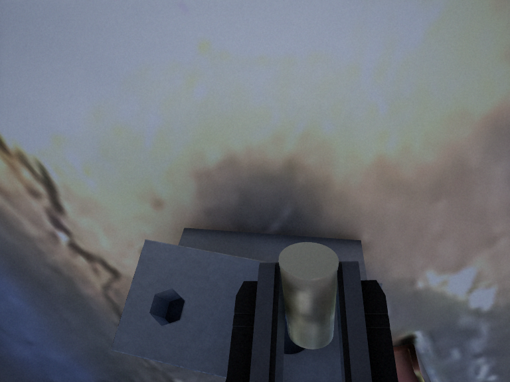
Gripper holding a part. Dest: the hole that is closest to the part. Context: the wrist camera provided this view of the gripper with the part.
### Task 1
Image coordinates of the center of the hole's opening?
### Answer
(287, 333)
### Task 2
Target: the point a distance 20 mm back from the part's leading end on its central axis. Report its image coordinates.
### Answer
(309, 298)
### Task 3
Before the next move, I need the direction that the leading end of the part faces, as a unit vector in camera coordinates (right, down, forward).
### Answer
[0.09, 0.77, 0.63]
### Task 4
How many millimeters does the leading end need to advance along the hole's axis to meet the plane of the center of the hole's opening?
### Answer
Can't tell exactly when looking along the axis: roughly 19 to 41 mm. A look from the side would settle it.
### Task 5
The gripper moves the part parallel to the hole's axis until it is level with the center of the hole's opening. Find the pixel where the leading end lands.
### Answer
(311, 339)
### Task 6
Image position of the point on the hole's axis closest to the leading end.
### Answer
(282, 324)
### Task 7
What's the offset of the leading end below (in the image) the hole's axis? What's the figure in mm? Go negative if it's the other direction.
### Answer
+2.8
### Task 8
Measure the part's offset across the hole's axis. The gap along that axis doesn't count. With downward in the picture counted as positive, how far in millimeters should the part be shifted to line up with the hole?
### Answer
-2.8 mm
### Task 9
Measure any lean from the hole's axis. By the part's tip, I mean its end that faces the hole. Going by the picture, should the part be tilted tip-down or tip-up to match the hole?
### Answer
tip-up
